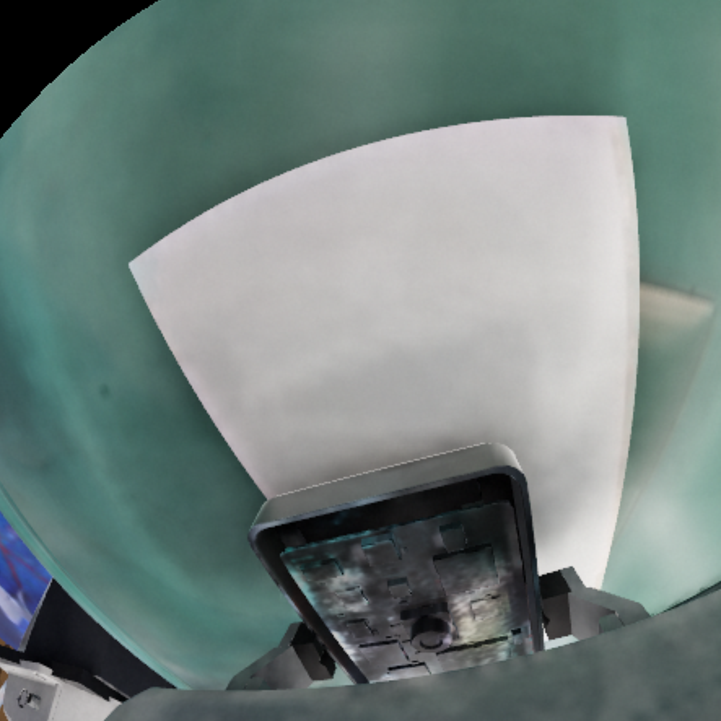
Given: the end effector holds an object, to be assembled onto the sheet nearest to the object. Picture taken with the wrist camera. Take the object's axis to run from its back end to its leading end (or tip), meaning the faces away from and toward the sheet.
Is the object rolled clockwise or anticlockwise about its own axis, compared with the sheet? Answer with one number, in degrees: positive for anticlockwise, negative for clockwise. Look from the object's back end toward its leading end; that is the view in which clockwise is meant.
0
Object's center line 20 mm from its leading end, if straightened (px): [436, 653]
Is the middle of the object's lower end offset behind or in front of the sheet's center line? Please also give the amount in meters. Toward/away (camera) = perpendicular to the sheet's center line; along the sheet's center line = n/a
Behind, 0.0168 m
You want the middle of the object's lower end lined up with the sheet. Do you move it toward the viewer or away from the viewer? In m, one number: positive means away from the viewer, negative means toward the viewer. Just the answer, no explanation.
-0.0168
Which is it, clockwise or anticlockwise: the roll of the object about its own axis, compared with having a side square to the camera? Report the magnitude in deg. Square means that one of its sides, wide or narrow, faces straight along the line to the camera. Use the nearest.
Anticlockwise, 13°
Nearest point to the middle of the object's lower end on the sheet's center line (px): [481, 569]
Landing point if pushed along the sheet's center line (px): [424, 572]
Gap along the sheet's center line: 0.0146 m
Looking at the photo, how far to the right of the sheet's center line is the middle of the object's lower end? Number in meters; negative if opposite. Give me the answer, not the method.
-0.0203
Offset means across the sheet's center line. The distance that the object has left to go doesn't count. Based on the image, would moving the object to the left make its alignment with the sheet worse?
Yes
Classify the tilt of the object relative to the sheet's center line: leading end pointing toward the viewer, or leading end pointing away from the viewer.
Away
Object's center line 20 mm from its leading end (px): [431, 648]
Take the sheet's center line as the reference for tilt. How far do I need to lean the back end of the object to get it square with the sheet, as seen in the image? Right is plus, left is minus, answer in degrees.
3°
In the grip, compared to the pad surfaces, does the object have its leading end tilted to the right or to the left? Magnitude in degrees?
0°
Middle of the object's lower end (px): [429, 604]
